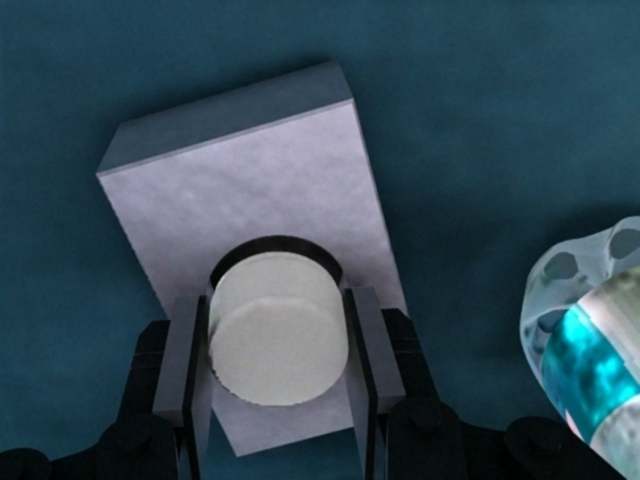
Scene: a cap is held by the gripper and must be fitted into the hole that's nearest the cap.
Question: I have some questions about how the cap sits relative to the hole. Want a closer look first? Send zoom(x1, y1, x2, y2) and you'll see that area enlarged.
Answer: zoom(170, 160, 440, 430)
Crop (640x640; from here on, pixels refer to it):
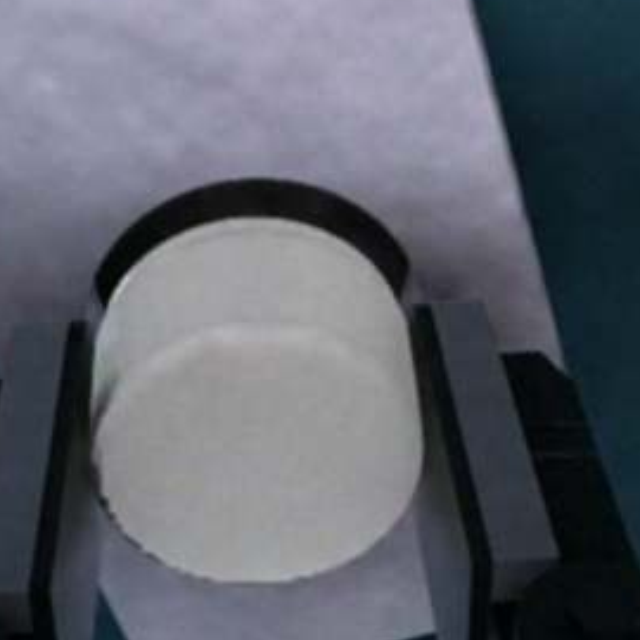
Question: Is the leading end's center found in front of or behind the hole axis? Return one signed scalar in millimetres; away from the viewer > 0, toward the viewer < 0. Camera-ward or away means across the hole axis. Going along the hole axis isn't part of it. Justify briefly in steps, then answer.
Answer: Leading end at (253, 344), hole at (255, 323)
Gap along the axis ≈ 0.6 mm
Pushed straight in, it lands at (253, 340)
Its miss has a component of 17.1 px away from the viewer
Scale that way ≈ 8.21 px/mm
Offset = 17.1 / 8.21 = 2.1 mm
Final answer: 2.1
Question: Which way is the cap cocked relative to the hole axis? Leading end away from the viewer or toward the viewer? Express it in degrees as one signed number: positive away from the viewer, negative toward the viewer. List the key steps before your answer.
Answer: If it were straight, the cap would be seen about 36° from end-on
It's seen about 36° from end-on
Its back end leans 36 - 36 = 0°
Final answer: 0
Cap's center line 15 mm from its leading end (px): (256, 439)
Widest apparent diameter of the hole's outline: 335 px
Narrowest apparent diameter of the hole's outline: 274 px
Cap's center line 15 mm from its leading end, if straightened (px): (258, 440)
